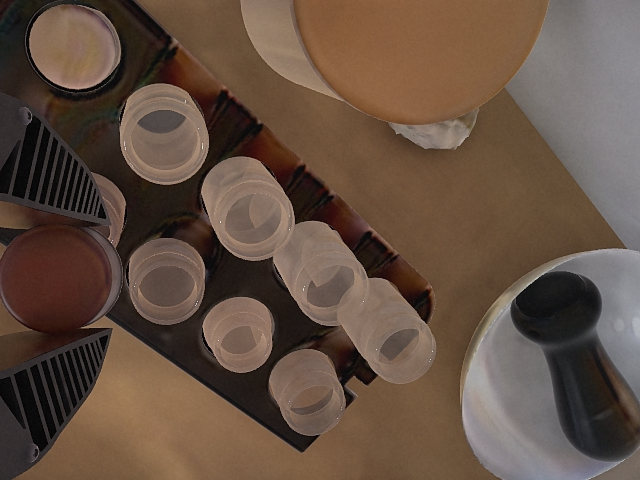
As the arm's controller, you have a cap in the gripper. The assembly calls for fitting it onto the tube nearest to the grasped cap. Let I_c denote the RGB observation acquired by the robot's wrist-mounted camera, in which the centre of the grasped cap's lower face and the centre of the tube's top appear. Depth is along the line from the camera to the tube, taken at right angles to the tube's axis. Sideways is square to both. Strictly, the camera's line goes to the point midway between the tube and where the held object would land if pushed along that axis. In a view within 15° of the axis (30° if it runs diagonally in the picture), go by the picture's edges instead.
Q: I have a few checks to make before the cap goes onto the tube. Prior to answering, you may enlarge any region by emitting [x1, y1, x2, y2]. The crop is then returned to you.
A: [0, 110, 240, 350]
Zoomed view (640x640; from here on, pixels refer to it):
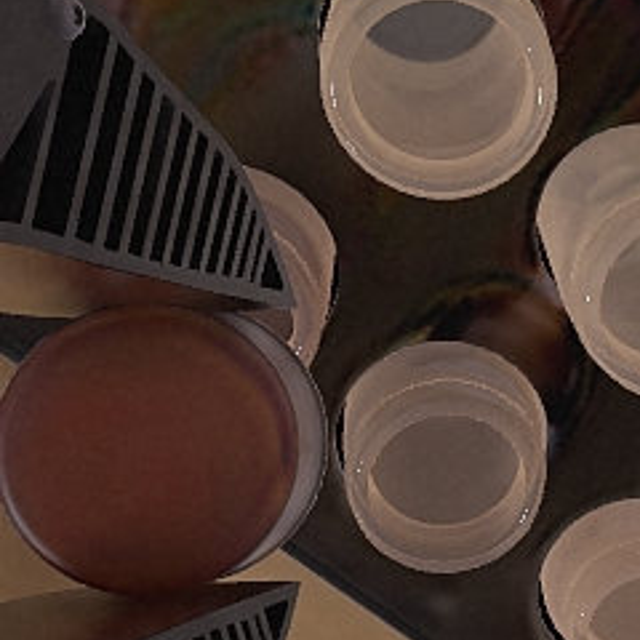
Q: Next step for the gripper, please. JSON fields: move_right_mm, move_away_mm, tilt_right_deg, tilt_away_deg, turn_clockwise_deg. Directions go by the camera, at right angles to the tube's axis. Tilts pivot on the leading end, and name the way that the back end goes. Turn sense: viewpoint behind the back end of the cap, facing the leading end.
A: {"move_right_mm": -1.5, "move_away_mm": -2.8, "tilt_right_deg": 13, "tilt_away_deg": 16, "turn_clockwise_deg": 0}
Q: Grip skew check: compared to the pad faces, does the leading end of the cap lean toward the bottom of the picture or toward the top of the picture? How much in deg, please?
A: 1.0° up
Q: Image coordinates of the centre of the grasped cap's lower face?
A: [182, 442]
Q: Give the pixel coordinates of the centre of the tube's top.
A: [204, 331]
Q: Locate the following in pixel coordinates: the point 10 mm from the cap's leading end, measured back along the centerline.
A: [157, 446]
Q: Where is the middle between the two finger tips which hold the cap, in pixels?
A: [180, 448]
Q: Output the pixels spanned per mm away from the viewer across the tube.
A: 7.6
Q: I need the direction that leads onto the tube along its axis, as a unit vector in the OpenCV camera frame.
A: [-0.25, -0.31, 0.92]
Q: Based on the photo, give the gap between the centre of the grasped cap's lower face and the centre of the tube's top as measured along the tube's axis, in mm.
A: 30.1
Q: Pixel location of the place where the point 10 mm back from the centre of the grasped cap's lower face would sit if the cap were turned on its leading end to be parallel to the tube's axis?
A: [171, 477]
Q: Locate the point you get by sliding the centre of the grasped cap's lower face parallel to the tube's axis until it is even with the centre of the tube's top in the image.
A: [209, 355]
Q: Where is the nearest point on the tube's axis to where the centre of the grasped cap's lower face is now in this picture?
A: [175, 415]
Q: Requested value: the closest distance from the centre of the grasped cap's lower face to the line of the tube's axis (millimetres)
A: 3.2
